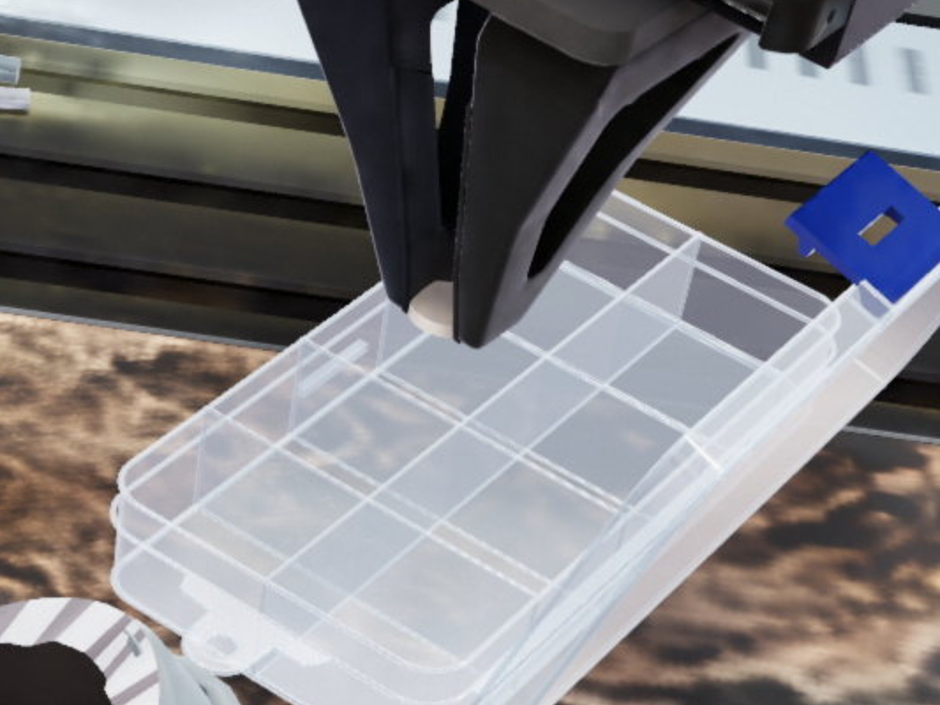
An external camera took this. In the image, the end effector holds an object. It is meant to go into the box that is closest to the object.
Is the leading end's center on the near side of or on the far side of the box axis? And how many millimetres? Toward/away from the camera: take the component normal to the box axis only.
6 mm to the far side
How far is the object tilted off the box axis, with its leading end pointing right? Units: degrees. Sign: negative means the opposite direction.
-2
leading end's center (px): (442,321)
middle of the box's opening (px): (424,348)
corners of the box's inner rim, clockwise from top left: (305,338), (392,277), (542,357), (459,422)
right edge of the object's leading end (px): (479,328)
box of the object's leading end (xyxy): [406, 299, 478, 343]
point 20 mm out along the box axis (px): (443,246)
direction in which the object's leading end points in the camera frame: [-0.18, 0.80, 0.57]
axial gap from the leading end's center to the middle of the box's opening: 2 mm
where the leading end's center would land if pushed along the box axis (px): (440,330)
